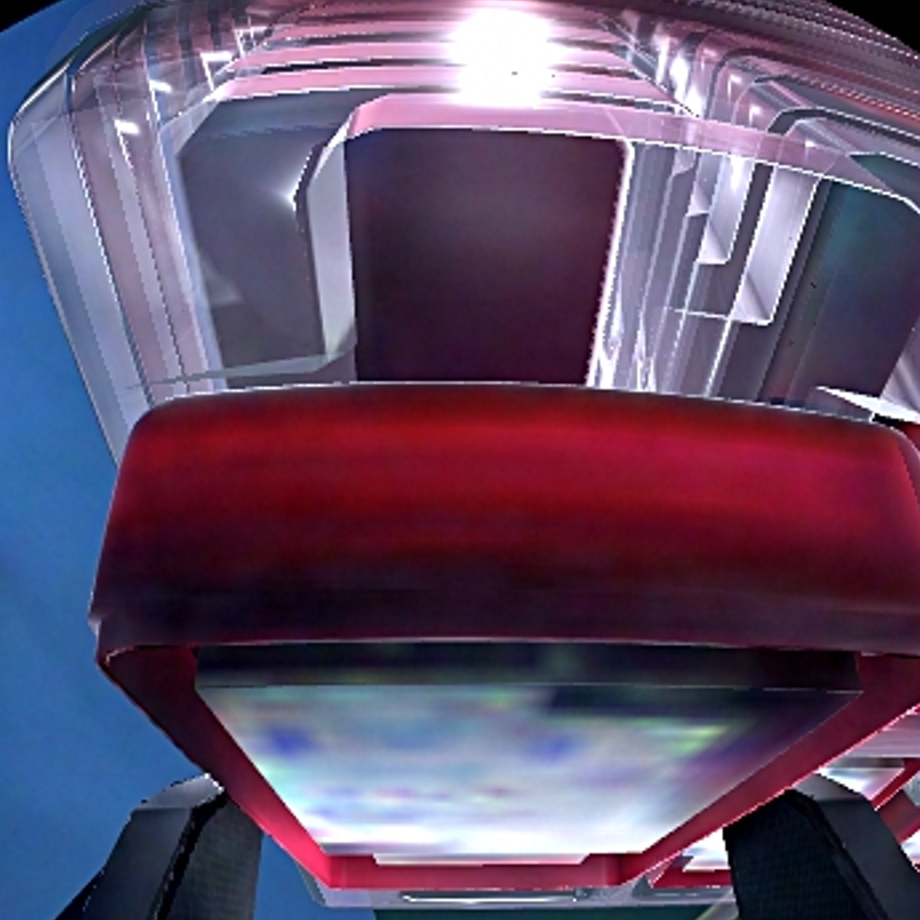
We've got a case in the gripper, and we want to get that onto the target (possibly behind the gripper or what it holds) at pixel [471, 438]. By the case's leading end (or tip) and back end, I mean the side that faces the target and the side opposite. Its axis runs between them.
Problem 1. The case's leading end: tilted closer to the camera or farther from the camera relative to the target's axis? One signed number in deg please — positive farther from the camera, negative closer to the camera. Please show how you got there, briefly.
If it were straight, the case would be seen about 58° from end-on
It's seen about 68° from end-on
Its back end leans 68 - 58 = 10° farther from the camera, so its leading end points closer to the camera
So: -10

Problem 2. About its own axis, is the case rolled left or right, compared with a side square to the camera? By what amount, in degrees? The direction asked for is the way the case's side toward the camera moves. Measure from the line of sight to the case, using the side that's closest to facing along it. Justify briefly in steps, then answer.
Across its leading end, its midline runs from [271, 688] to [708, 689]
Square to the camera, that would run from [275, 694] to [713, 682]
So it's rolled about 5° right
So: right, 5°

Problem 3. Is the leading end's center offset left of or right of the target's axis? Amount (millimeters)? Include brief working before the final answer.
Leading end at [494, 686], target at [471, 438]
Gap along the axis ≈ 48.7 mm
Pushed straight on, it lands at [483, 440]
Its miss has a component of 12.5 px right
Scale that way ≈ 6.06 px/mm
Offset = 12.5 / 6.06 = 2.1 mm
So: right, 2.1 mm

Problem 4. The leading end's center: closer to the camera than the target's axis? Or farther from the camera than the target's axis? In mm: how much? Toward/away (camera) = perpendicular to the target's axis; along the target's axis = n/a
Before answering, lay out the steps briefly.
Leading end at [494, 686], target at [471, 438]
Gap along the axis ≈ 48.7 mm
Pushed straight on, it lands at [483, 440]
Its miss has a component of 1.6 px farther from the camera
Scale that way ≈ 4.49 px/mm
Offset = 1.6 / 4.49 = 0.4 mm
So: farther, 0.4 mm
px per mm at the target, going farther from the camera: 4.5
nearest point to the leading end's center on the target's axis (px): [478, 685]
